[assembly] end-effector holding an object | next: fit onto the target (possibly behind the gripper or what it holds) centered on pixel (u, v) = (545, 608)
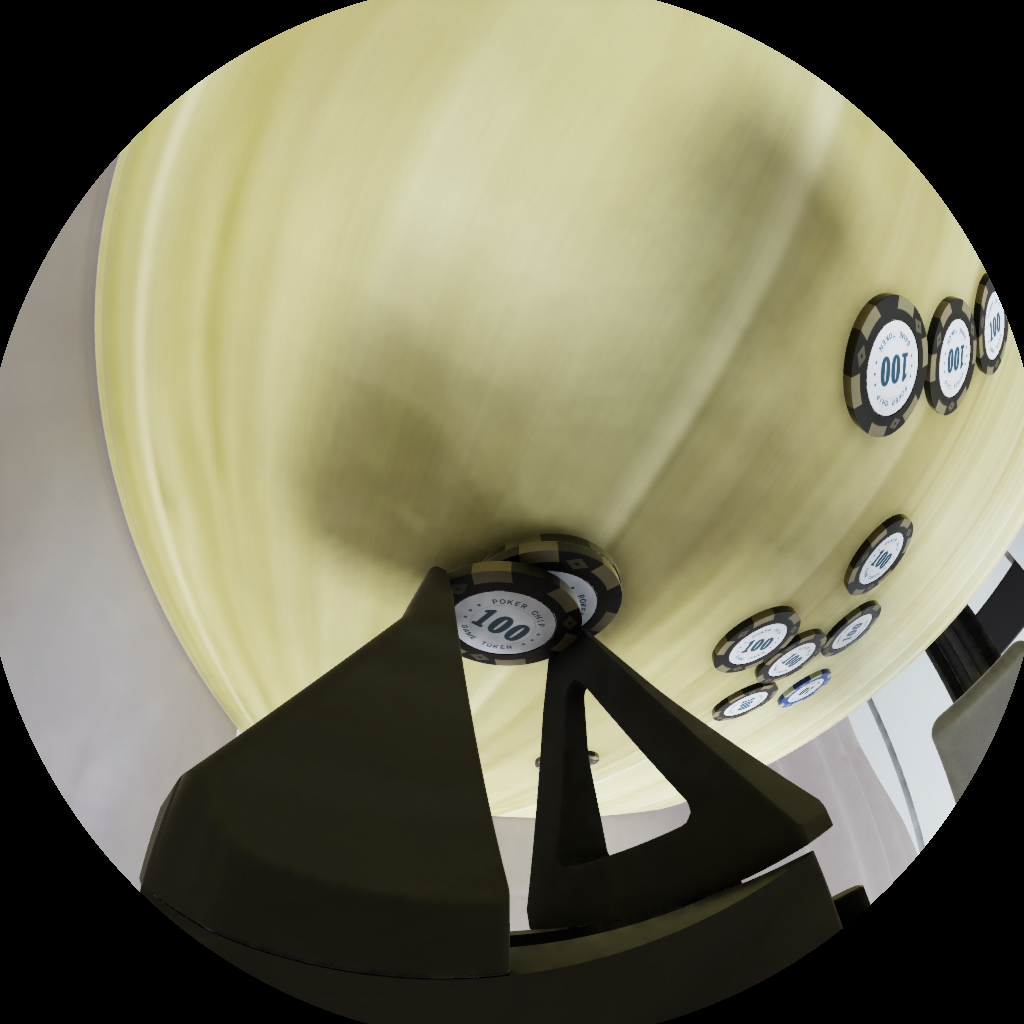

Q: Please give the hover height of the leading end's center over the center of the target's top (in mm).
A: 0.8 mm
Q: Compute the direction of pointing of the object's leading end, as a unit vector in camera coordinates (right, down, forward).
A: [0.04, -0.58, 0.81]
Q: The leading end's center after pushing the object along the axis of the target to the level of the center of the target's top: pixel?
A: (503, 614)
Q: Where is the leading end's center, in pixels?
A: (503, 616)
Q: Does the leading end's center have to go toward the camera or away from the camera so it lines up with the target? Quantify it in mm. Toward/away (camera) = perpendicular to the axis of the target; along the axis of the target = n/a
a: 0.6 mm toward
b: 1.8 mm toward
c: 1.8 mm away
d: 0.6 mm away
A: b
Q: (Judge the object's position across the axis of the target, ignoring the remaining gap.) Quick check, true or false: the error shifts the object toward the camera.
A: False
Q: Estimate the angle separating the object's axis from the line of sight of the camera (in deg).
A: 52 degrees
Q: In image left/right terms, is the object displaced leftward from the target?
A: Yes
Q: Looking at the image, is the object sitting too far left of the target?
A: Yes
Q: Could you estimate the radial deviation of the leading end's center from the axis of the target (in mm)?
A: 11.1 mm
